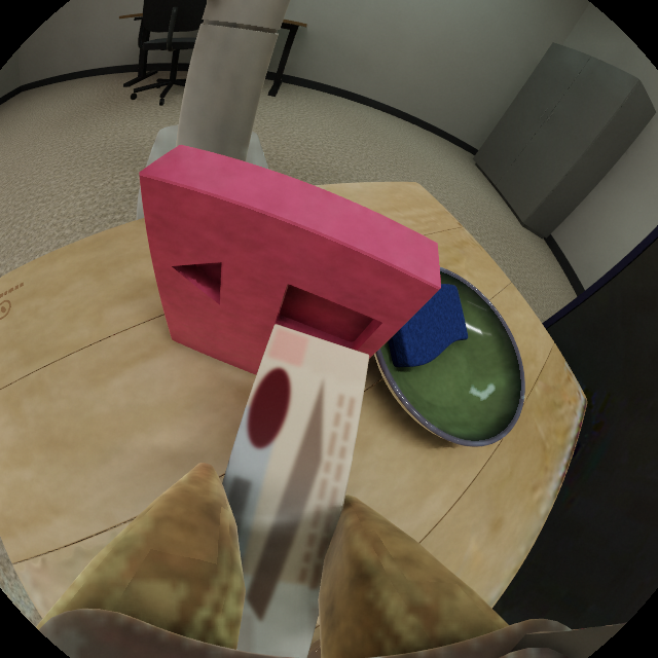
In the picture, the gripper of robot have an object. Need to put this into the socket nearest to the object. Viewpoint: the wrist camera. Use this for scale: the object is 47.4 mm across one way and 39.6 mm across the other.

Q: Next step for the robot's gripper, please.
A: Twist the object 3° clockwise, as seen from its back end. Shift the object 2.0 mm toward the camera. Then slide it straight in.

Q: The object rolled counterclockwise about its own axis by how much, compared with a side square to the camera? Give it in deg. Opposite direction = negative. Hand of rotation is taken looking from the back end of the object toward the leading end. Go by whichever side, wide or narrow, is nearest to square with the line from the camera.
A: -7

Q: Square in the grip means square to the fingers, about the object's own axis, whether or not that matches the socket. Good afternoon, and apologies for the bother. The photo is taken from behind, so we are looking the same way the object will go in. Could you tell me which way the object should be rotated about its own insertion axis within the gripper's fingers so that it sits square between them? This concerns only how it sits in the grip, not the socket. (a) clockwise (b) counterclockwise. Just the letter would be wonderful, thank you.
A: a

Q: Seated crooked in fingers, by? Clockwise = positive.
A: -2°
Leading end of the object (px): (313, 356)
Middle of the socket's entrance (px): (322, 325)
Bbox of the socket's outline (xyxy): [272, 283, 382, 358]
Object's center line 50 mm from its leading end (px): (289, 449)
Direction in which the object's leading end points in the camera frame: [0.20, -0.81, 0.55]
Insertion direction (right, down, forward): [0.22, -0.79, 0.57]
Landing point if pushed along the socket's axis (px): (322, 327)
